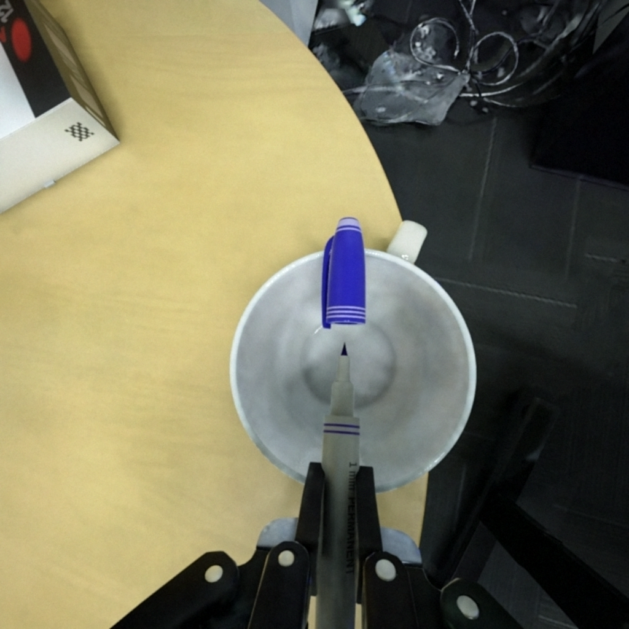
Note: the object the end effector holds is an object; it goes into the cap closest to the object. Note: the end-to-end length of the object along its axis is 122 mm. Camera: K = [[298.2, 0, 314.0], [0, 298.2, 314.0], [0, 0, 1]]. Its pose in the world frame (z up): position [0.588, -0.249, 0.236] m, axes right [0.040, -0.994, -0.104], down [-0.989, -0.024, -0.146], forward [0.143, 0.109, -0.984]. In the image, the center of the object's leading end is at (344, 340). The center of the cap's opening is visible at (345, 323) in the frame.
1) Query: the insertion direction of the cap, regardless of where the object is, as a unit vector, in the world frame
[1.00, 0.00, 0.02]
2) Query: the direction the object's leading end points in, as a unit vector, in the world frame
[0.97, -0.01, -0.25]
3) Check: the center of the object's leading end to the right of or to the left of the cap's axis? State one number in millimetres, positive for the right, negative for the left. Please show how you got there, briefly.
Leading end at (344, 340), cap at (345, 323)
Gap along the axis ≈ 7.9 mm
Pushed straight in, it lands at (345, 324)
Its miss has a component of 0.7 px to the left
Scale that way ≈ 2.11 px/mm
Offset = 0.7 / 2.11 = 0.3 mm
So: -0.3
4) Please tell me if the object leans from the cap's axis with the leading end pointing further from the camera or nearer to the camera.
further
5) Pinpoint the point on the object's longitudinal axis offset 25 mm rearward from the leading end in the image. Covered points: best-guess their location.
(342, 393)
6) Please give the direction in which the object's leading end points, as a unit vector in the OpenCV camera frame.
[0.07, -0.92, 0.38]
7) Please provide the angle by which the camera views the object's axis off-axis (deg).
72°
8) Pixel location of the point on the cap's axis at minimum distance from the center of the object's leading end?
(345, 340)
